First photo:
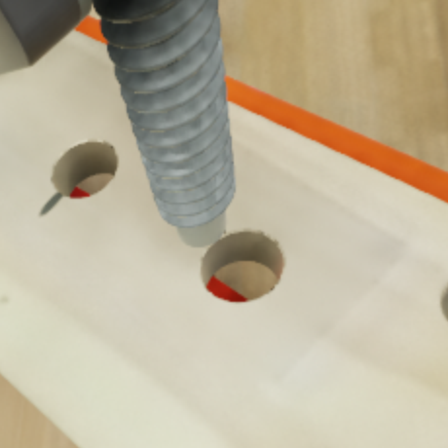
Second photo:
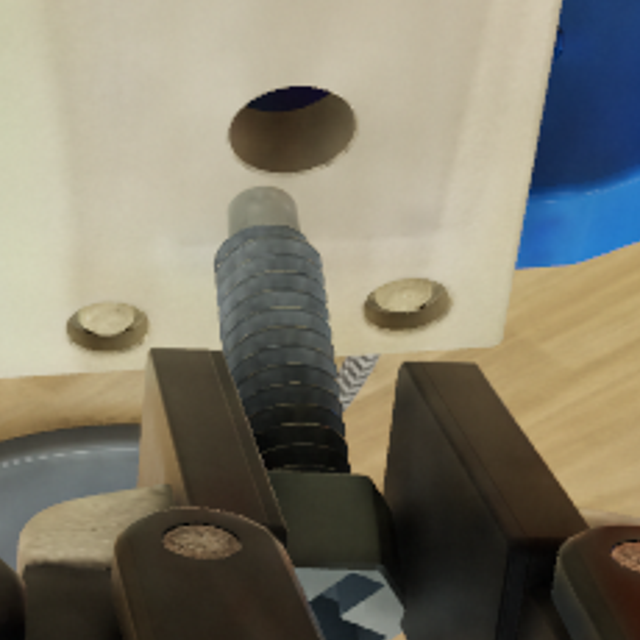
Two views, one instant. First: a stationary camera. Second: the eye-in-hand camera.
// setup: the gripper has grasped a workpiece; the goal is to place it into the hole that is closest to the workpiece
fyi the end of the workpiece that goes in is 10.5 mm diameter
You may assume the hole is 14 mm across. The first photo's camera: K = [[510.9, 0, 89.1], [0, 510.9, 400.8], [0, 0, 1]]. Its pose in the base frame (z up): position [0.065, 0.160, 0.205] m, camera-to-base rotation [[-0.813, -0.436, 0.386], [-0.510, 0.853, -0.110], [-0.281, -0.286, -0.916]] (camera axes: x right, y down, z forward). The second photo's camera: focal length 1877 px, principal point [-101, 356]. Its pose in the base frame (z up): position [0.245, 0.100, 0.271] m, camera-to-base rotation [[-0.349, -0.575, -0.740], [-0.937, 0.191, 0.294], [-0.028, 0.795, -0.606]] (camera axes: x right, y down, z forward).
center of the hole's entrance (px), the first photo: [241, 265]
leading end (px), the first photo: [202, 228]
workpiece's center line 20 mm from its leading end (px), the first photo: [180, 124]
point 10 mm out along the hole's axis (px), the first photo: [240, 231]
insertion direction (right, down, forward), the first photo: [0.28, 0.29, 0.92]
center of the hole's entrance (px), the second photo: [292, 132]
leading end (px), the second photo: [261, 208]
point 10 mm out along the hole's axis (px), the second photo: [301, 199]
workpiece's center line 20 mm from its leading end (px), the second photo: [277, 350]
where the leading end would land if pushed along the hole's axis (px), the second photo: [250, 114]
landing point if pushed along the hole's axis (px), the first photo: [208, 275]
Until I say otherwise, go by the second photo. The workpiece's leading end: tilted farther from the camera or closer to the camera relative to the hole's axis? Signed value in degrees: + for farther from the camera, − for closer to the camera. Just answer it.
3
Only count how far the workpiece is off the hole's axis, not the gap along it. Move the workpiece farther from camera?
Yes
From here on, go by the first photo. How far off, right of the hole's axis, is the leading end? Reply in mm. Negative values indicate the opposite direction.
-6
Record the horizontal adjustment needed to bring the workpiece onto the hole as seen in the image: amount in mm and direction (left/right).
6 mm right
